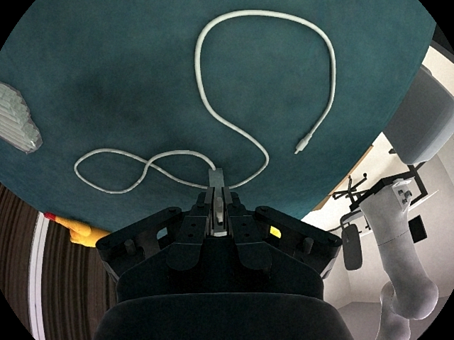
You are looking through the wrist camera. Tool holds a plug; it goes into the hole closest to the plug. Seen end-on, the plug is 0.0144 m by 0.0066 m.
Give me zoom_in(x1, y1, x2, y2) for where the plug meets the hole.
zoom_in(170, 160, 270, 260)
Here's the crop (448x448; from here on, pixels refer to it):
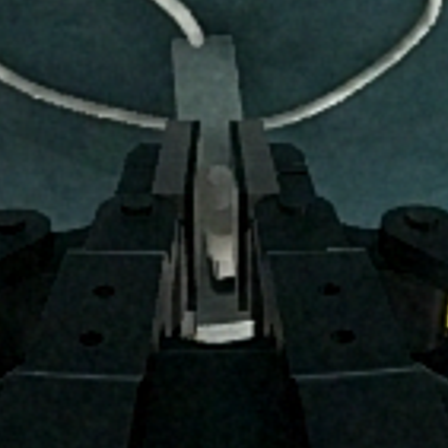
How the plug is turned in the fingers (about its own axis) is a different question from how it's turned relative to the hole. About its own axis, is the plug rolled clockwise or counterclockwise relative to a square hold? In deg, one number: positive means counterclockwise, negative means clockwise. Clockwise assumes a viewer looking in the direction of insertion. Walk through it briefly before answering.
Across its leading end, its midline runs from (209, 253) to (229, 249)
Square in the fingers, that would run from (209, 251) to (230, 251)
So it's rolled about 13° counterclockwise
Answer: 13
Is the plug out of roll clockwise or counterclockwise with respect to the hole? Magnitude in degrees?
Counterclockwise, 8 degrees
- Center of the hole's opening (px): (227, 257)
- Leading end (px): (219, 251)
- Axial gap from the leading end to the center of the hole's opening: 3.7 mm
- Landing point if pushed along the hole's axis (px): (220, 256)
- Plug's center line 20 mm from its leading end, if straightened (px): (217, 217)
